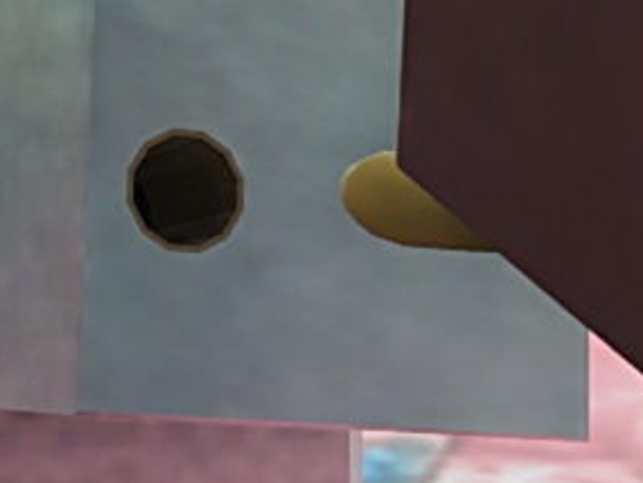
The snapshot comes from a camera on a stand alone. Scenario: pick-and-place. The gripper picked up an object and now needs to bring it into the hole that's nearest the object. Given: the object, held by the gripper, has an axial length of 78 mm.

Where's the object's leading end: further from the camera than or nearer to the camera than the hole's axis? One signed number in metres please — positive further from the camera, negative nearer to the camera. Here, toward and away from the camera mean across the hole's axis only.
-0.004
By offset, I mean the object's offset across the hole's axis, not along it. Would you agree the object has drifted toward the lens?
Yes
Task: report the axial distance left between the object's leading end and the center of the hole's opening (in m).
0.034 m
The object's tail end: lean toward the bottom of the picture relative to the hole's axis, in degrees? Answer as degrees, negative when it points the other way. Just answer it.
14
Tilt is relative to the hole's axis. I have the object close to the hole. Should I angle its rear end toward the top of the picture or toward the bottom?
Top
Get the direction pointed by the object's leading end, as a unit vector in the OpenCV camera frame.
[-0.25, -0.12, 0.96]
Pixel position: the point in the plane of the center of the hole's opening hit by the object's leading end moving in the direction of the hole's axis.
(143, 238)
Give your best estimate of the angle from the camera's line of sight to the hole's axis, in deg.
22 degrees
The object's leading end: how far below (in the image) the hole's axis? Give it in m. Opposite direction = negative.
0.003
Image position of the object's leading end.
(358, 186)
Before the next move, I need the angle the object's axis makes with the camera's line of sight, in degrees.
31 degrees
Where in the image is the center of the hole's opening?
(185, 190)
